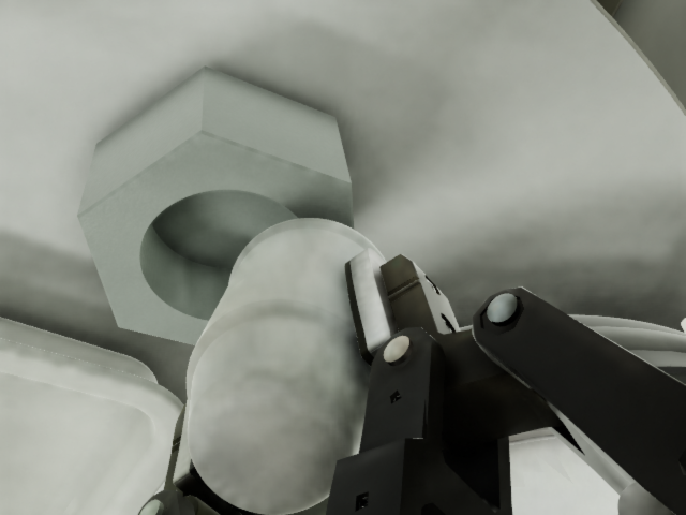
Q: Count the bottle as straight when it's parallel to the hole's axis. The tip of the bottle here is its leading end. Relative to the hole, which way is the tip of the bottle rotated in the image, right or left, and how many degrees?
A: Right, 11 degrees
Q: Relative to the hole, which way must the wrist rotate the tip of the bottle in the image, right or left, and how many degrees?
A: Left, 11 degrees
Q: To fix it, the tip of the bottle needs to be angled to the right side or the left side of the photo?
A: It needs to be angled to the left side.
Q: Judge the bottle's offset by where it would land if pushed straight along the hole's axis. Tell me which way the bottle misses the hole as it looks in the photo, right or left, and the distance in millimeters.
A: Right, 21.5 millimeters
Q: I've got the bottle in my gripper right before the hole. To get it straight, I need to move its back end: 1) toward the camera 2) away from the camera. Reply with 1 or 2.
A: 2
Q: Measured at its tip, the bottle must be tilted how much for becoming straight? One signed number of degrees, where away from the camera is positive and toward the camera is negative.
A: -22°
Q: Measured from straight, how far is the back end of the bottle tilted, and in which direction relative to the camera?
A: 22°, toward the camera
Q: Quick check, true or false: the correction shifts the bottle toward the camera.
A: True
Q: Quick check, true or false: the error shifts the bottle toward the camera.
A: False
